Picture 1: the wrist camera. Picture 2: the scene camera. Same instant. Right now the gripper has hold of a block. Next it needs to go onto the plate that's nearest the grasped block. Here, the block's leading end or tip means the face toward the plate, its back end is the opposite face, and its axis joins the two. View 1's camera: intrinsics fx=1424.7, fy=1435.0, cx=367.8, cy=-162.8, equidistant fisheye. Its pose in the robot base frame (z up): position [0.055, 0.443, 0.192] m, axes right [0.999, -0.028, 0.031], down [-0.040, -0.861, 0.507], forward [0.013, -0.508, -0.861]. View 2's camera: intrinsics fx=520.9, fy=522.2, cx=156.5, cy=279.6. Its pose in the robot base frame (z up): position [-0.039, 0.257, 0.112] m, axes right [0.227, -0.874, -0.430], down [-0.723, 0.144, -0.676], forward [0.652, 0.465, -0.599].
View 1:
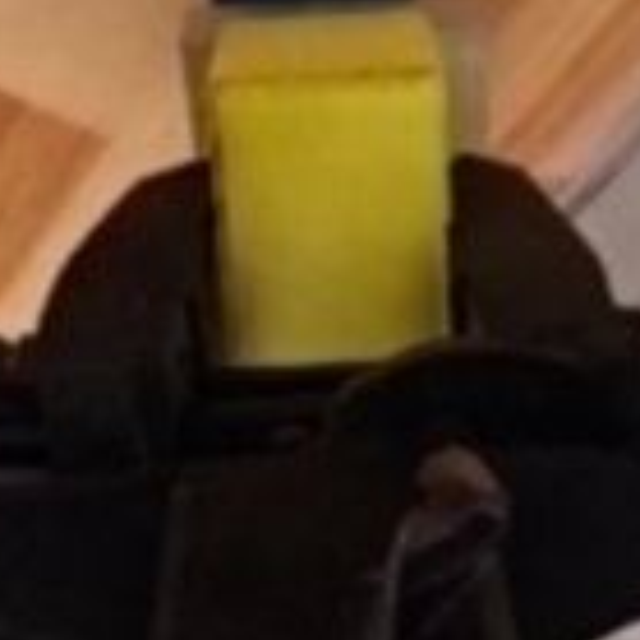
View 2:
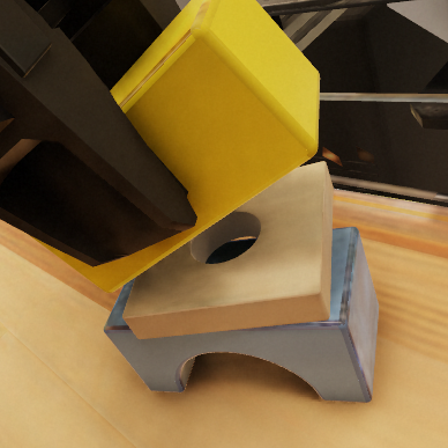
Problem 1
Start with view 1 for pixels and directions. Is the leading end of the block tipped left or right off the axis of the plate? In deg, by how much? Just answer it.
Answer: 0 degrees
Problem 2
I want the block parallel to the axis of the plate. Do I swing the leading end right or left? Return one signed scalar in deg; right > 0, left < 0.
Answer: 0
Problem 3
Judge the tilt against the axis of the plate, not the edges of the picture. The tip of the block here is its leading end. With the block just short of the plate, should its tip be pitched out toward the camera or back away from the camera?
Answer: Out toward the camera
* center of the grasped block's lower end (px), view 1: (337, 221)
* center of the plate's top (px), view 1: (341, 158)
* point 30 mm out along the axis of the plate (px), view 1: (345, 314)
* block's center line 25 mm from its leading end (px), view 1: (338, 298)
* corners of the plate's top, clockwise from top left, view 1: (176, 42), (493, 29), (486, 256), (209, 267)
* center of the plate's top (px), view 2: (225, 236)
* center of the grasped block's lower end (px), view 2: (206, 196)
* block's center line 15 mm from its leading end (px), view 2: (156, 151)
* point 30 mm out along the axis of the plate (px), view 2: (173, 127)
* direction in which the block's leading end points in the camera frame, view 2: [0.74, 0.57, 0.37]
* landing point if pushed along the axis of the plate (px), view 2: (226, 238)
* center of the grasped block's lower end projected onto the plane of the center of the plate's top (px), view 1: (336, 160)
